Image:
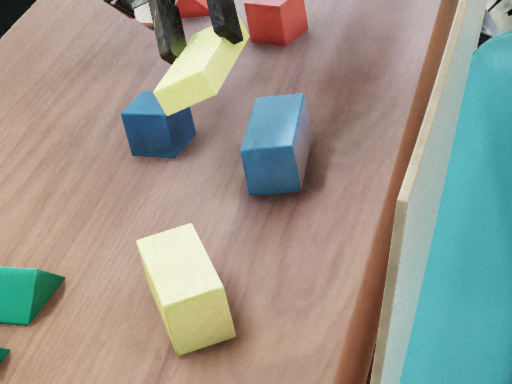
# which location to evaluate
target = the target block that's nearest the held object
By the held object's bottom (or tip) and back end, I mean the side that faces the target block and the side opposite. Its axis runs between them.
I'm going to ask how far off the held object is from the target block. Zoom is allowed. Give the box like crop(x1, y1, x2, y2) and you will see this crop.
crop(100, 0, 360, 260)
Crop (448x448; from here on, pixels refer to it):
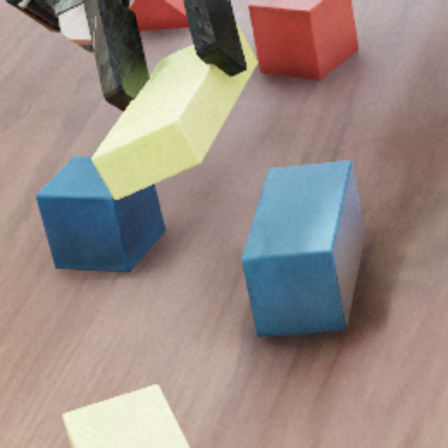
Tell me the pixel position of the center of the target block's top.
(298, 207)
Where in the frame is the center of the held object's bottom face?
(190, 128)
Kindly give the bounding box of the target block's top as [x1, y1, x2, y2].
[238, 158, 354, 259]
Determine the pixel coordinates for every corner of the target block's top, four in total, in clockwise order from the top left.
(267, 167), (354, 158), (332, 250), (238, 259)
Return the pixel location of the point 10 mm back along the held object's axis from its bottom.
(175, 100)
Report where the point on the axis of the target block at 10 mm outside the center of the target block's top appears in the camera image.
(292, 179)
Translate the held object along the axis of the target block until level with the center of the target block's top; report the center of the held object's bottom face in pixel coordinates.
(213, 229)
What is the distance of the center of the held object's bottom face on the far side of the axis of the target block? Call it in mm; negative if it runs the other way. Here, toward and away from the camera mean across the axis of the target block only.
-2.9
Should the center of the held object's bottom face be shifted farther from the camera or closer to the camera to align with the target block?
Farther
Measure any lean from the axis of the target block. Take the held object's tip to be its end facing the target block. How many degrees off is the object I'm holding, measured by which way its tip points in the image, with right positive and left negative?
15.9°
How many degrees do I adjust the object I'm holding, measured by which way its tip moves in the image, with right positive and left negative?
-15.9°
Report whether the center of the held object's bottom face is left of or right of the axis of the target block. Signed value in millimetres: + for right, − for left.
-27.5
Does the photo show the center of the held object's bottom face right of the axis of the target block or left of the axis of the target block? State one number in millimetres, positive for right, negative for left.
-27.5
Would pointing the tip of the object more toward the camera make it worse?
Yes
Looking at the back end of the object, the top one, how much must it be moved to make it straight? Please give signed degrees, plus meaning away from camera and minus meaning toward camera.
-11.2°
